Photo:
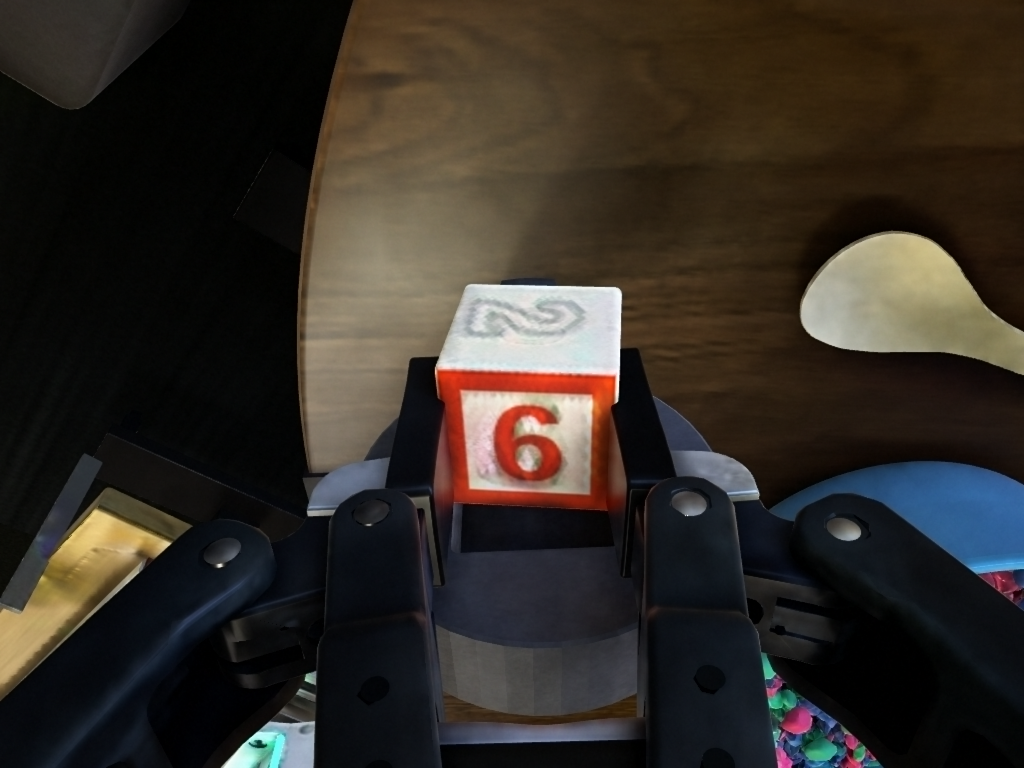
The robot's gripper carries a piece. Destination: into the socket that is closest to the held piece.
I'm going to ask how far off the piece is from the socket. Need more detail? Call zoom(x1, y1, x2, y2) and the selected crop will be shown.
zoom(330, 260, 710, 640)
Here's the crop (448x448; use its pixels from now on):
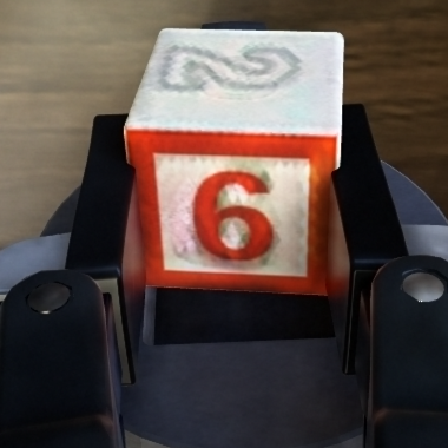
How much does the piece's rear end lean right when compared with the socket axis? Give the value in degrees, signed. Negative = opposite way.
0
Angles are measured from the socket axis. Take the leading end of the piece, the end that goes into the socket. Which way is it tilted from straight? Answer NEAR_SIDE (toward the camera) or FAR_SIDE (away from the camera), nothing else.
NEAR_SIDE
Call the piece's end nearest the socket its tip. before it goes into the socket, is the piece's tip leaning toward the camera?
yes
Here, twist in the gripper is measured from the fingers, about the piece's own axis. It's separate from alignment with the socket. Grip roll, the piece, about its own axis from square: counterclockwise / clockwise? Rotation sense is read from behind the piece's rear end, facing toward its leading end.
Clockwise
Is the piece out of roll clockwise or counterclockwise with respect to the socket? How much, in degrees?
Clockwise, 8°
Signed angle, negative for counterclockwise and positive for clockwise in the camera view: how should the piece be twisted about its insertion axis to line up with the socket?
-8°
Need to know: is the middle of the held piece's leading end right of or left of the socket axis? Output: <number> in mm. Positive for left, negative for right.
0.0
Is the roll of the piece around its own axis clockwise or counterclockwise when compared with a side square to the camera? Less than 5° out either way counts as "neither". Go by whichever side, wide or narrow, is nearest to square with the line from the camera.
Clockwise
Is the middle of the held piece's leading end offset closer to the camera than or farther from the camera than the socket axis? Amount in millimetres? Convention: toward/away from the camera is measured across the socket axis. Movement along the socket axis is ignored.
Closer, 0.4 mm
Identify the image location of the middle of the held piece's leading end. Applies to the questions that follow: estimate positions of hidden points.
[245, 231]
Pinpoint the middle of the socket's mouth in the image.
[246, 260]
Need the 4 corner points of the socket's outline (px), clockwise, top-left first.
[150, 195], [334, 189], [358, 338], [142, 345]
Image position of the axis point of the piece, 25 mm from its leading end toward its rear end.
[243, 101]
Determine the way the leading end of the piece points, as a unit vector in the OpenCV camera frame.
[0.03, 0.83, 0.56]
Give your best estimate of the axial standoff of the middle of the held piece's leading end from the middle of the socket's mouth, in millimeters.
7.5 mm
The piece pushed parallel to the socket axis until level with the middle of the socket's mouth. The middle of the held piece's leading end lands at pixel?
[245, 262]
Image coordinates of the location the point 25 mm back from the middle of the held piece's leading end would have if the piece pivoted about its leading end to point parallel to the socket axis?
[243, 110]
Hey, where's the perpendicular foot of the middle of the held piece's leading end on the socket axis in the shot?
[245, 229]
